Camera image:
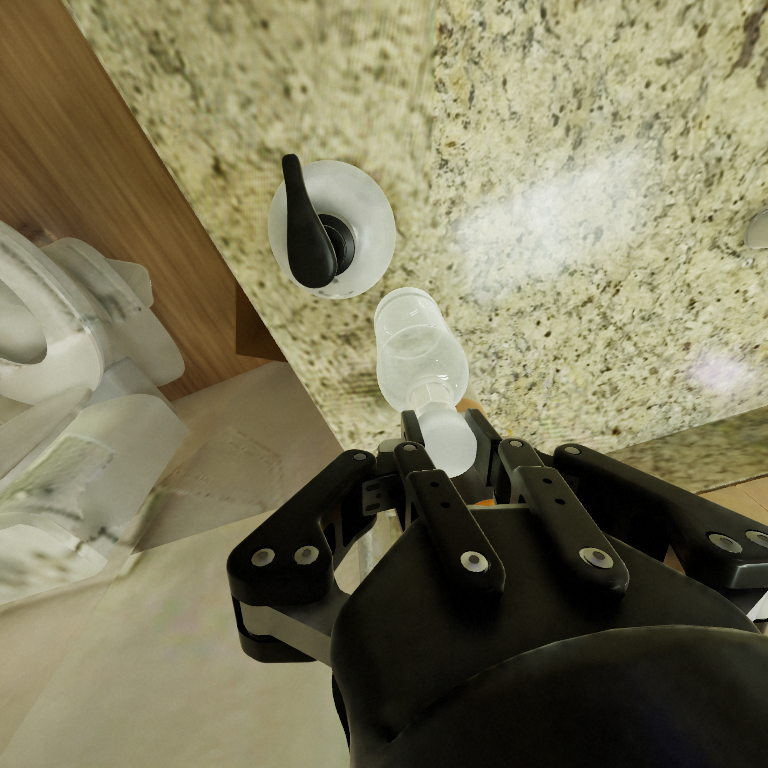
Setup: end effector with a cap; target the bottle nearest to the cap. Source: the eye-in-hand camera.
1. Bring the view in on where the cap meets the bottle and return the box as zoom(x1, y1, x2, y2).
zoom(380, 360, 500, 480)
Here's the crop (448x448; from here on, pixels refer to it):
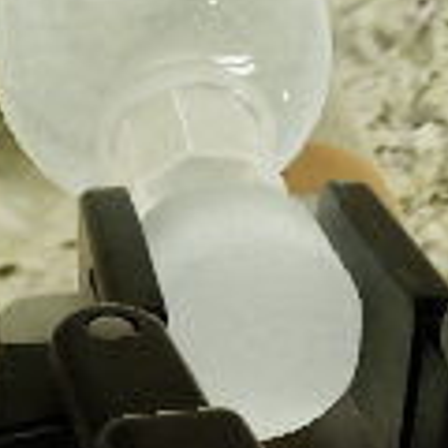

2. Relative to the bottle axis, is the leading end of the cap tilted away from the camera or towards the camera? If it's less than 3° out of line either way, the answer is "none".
Away

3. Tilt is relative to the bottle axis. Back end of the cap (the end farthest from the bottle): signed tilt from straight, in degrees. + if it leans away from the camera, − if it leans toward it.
-12.1°

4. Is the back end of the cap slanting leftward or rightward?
It slants rightward.

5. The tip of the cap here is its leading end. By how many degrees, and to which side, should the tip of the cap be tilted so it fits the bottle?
3.6° to the right

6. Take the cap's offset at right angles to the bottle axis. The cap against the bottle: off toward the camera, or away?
away

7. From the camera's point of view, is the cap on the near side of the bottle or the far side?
The far side.

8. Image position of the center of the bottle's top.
[206, 213]

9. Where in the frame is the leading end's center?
[223, 275]

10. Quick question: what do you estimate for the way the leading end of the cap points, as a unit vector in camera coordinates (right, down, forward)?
[-0.04, -0.32, 0.95]

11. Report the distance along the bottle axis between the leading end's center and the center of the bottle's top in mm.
11.7 mm

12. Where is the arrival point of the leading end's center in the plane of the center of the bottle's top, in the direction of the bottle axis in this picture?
[207, 223]

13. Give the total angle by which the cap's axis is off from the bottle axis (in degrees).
12.6
